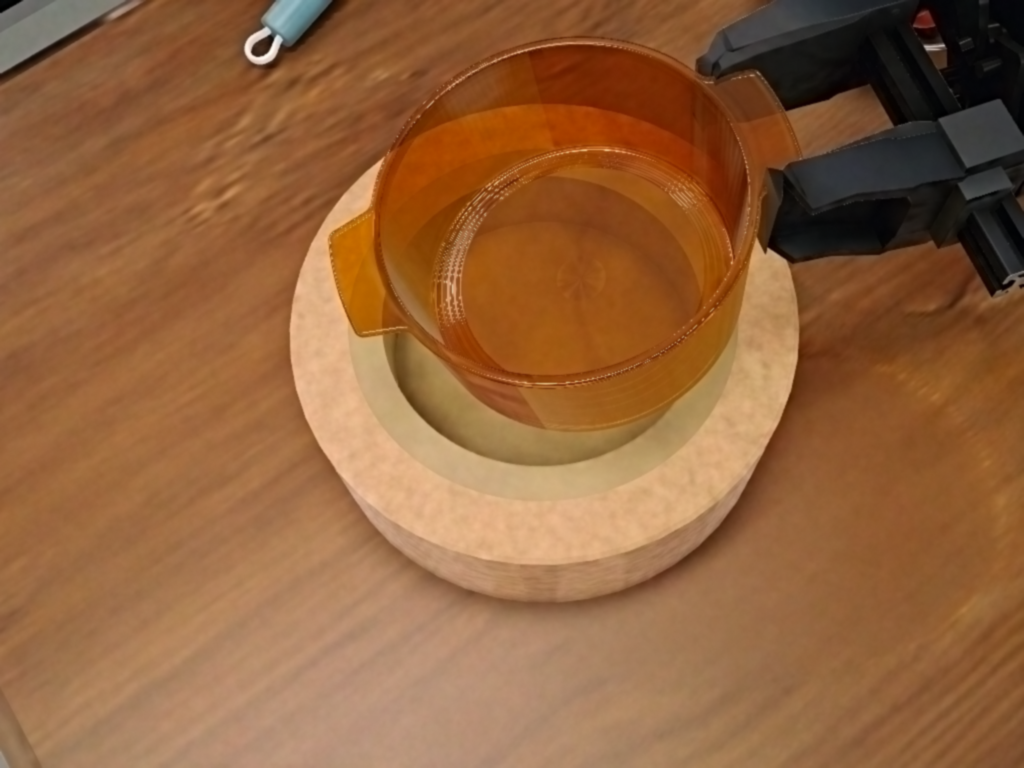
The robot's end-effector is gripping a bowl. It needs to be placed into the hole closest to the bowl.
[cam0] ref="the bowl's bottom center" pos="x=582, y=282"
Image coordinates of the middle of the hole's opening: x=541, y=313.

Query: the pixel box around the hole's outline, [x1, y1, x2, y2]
[382, 175, 703, 466]
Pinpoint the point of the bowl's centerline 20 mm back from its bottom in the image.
x=571, y=244
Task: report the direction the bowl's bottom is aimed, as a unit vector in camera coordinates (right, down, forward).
[0.19, 0.34, 0.92]
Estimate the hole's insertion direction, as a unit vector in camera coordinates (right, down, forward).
[0.05, 0.38, 0.92]
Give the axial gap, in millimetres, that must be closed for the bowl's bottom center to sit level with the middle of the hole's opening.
14.5 mm
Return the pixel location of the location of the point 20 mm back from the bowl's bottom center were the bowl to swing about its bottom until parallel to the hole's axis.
x=583, y=241
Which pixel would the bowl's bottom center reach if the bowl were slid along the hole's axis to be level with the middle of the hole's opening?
x=581, y=308
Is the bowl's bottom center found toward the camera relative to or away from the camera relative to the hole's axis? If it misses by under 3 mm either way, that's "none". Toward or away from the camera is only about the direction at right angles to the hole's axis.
none
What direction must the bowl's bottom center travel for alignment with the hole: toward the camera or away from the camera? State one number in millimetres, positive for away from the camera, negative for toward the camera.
-1.2
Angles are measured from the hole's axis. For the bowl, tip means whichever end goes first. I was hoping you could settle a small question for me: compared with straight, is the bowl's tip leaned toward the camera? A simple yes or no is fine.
No
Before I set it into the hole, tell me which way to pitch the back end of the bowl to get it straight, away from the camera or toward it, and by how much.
Away from the camera by 2°
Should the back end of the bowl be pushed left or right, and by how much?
Right, 8°
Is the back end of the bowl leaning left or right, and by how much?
Left, 8°
